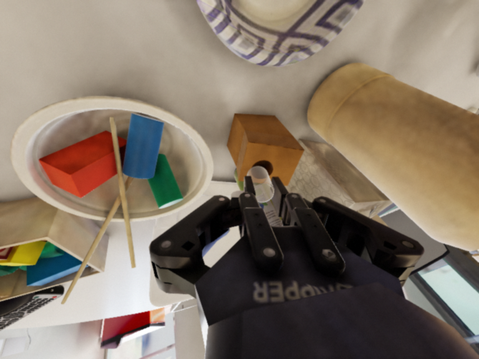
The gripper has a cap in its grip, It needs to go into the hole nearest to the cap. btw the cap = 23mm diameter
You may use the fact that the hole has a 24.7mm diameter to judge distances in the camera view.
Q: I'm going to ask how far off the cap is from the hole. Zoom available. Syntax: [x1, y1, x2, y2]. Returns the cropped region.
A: [210, 130, 310, 230]
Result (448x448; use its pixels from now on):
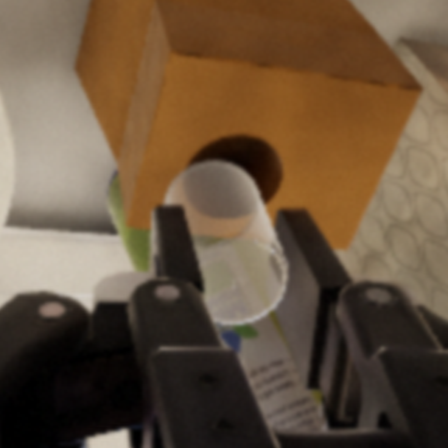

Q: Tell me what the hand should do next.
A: Swing the cap's tail end 11 degrees further from the camera, pivoting on its leading end. Move the cap 6.9 mm to the right and 1.9 mm nearer to the camera. Then push it straight in.
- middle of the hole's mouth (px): (233, 178)
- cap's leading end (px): (211, 204)
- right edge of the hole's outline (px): (282, 163)
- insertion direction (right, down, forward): [-0.09, -0.60, 0.79]
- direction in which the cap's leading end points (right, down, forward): [-0.05, -0.44, 0.90]
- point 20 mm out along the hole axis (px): (250, 228)
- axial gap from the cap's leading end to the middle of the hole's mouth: 4.8 mm
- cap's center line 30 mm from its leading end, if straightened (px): (235, 288)
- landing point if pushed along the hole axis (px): (208, 193)
